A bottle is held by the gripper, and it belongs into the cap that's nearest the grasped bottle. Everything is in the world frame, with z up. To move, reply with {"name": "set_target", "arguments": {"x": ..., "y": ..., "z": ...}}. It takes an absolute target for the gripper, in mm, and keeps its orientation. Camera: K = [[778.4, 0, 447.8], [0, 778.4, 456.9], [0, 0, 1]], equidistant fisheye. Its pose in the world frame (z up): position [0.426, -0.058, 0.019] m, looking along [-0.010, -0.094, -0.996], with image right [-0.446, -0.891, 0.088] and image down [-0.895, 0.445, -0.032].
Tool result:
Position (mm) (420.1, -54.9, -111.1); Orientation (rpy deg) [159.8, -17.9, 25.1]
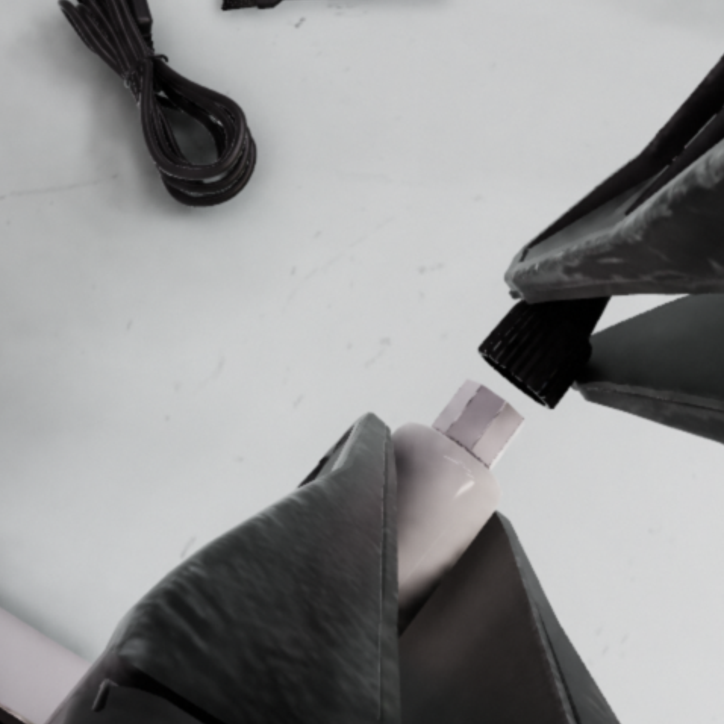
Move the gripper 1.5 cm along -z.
{"name": "set_target", "arguments": {"x": 420.1, "y": -54.9, "z": -126.1}}
